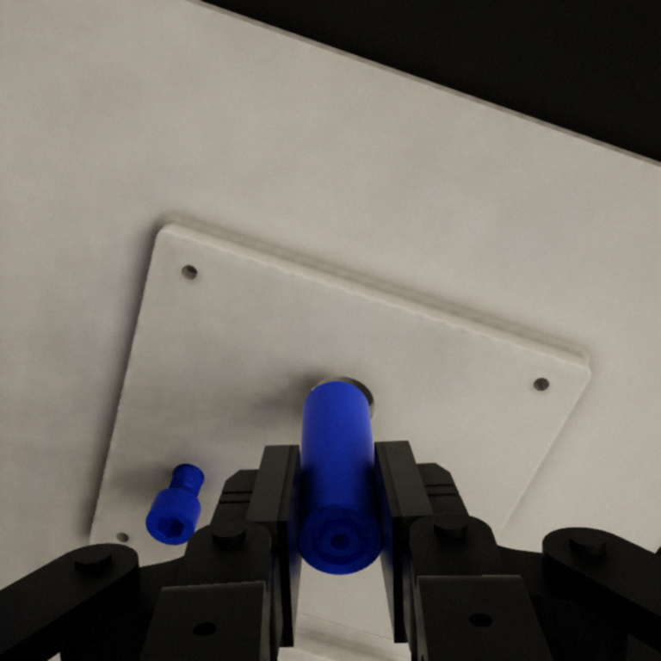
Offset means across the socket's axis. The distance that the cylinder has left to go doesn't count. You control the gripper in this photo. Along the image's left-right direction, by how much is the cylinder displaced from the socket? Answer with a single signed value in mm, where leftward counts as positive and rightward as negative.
+1.0 mm

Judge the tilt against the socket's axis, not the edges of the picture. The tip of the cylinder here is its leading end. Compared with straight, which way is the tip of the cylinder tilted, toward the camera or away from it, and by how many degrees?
Away from the camera, 5°

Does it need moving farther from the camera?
Yes.

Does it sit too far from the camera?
No.

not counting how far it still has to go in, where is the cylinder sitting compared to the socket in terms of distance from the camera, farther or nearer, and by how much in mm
nearer, 5.3 mm

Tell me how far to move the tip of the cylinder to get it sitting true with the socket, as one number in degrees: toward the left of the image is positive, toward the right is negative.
-4°

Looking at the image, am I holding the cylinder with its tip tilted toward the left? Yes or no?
Yes

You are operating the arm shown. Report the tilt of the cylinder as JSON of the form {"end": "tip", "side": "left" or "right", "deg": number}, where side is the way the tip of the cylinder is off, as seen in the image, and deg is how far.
{"end": "tip", "side": "left", "deg": 4}
